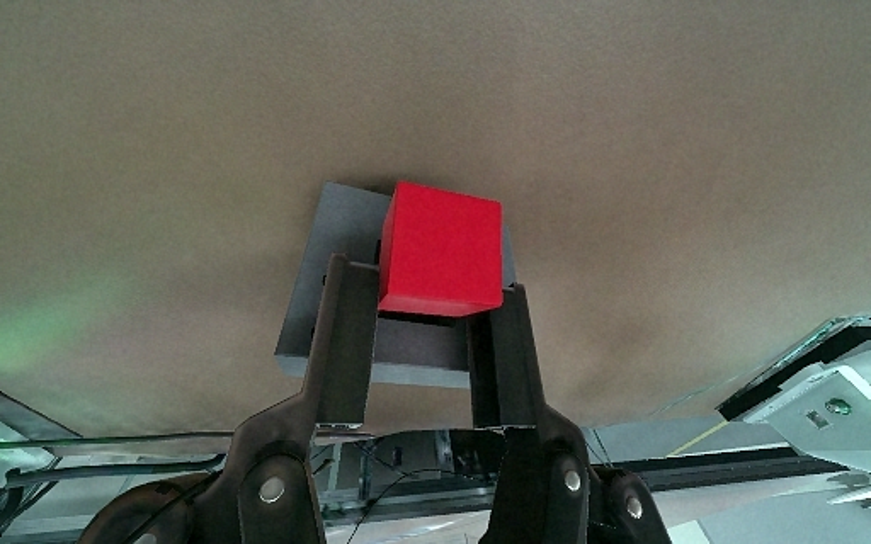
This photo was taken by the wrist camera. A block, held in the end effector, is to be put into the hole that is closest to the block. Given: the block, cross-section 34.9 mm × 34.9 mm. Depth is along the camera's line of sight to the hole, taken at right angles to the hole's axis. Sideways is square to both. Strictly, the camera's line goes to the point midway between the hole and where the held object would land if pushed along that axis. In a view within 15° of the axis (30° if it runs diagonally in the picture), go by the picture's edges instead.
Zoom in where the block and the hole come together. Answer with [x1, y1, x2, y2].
[310, 170, 500, 360]
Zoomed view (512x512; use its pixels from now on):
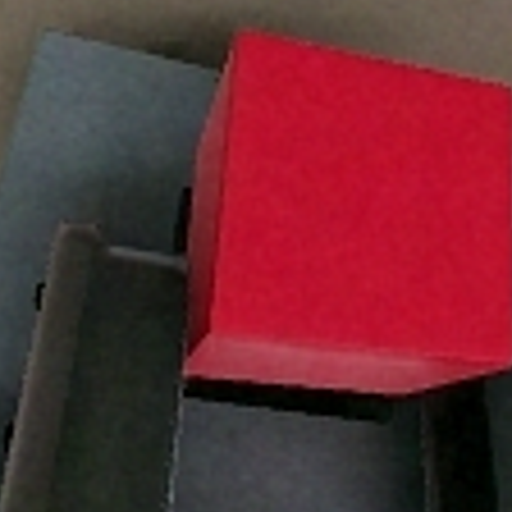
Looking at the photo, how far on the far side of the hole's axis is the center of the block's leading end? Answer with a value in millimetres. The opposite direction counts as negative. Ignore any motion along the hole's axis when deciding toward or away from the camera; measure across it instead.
0
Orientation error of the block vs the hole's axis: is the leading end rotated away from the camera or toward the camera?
away
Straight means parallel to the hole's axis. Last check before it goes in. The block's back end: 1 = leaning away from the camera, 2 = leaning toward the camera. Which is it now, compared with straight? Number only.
2
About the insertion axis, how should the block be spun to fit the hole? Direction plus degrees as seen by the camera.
CW 2°
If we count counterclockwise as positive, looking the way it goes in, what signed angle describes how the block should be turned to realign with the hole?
-2°
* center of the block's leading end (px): (301, 271)
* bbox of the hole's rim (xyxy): [152, 185, 393, 425]
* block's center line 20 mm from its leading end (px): (340, 233)
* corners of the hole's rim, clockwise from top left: (181, 185), (387, 227), (393, 425), (152, 393)
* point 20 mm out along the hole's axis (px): (320, 237)
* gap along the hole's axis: 11 mm
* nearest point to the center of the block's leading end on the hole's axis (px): (302, 268)
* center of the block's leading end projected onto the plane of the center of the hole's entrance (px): (282, 303)
